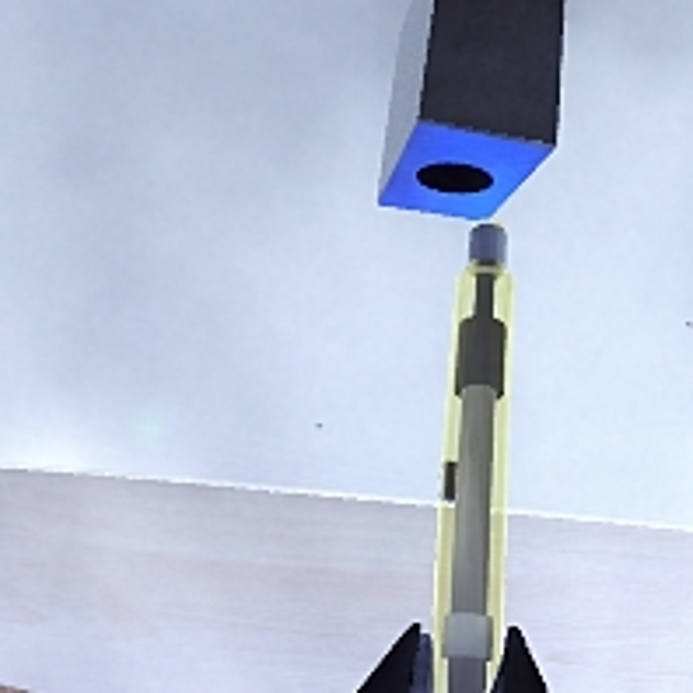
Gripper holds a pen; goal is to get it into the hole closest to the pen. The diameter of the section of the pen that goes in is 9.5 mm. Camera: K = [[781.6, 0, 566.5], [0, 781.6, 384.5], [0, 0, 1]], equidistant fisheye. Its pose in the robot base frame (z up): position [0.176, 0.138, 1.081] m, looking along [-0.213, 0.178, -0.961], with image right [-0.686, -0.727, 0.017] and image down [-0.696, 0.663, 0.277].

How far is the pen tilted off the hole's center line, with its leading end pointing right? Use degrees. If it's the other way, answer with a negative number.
0

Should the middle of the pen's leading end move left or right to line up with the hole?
Left

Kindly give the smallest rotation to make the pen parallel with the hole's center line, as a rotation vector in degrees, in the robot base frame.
[-13, -12, -1]

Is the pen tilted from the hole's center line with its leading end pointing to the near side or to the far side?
Far side

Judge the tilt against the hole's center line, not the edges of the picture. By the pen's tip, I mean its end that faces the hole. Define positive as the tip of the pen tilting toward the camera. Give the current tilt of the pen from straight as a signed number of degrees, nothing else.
-18

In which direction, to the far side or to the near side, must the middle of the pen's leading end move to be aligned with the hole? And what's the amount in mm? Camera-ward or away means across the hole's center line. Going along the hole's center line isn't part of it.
Far side, 1 mm

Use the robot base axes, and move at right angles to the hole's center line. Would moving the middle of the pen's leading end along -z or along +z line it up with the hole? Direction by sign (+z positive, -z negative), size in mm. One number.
0

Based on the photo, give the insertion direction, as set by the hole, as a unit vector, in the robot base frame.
[0.63, -0.66, -0.42]
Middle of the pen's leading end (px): (489, 228)
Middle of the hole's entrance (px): (454, 178)
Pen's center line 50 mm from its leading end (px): (472, 513)
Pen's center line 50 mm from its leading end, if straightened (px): (471, 527)
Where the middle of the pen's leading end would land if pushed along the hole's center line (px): (492, 179)
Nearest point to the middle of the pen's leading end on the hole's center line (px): (450, 227)
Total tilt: 18°
